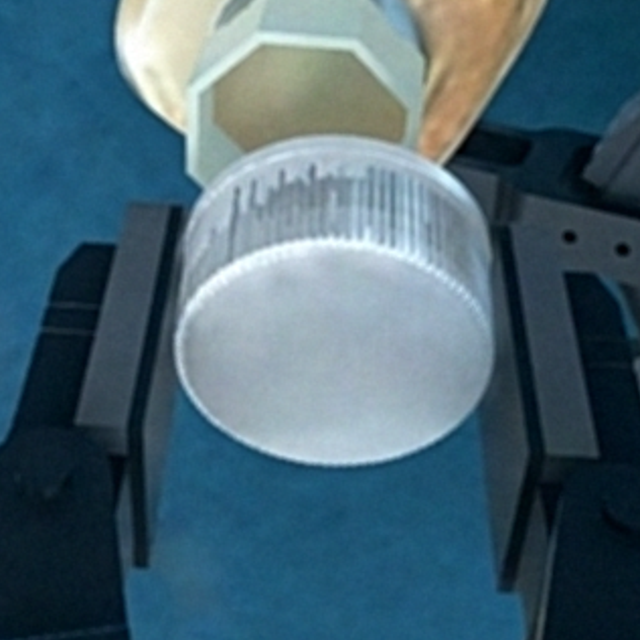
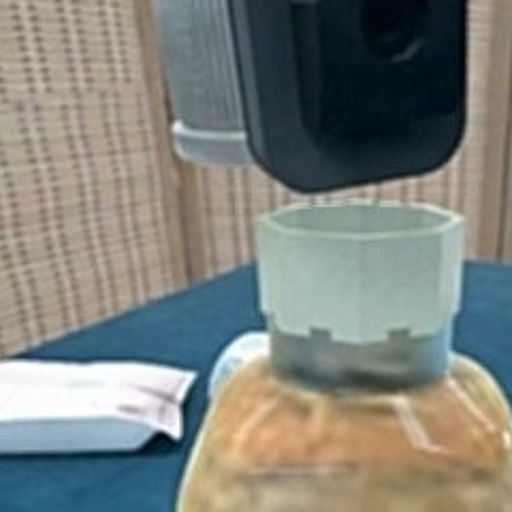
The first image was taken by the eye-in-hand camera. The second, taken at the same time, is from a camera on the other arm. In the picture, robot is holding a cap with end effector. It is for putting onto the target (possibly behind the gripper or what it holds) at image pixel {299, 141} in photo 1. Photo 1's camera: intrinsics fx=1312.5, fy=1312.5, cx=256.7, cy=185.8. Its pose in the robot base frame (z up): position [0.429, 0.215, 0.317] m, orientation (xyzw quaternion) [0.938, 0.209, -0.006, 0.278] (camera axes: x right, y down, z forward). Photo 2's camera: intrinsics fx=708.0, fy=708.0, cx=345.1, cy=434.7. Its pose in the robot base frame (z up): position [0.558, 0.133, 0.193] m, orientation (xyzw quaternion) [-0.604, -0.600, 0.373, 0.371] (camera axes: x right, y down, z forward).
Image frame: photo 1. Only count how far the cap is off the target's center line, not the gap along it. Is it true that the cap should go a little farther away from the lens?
No
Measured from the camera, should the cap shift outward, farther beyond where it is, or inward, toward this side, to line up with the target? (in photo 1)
Inward
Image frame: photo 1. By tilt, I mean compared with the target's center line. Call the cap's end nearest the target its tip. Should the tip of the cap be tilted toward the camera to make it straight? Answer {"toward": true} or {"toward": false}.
{"toward": false}
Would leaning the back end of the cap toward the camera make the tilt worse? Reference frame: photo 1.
No
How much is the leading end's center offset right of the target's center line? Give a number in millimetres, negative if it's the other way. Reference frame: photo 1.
6.7
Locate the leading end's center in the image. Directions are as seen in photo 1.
(335, 257)
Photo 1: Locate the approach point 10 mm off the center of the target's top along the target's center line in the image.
(291, 183)
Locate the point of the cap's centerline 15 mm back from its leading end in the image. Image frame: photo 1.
(333, 346)
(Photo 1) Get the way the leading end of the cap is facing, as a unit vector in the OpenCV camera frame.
[0.07, -0.62, 0.78]
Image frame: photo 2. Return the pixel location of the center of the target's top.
(359, 216)
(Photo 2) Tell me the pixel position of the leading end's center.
(316, 134)
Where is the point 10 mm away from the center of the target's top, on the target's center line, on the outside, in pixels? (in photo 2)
(359, 144)
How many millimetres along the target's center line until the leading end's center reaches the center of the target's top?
12.0 mm
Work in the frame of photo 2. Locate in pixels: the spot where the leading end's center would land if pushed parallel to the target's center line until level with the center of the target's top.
(318, 227)
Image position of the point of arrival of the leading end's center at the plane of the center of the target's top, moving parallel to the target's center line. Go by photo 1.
(343, 204)
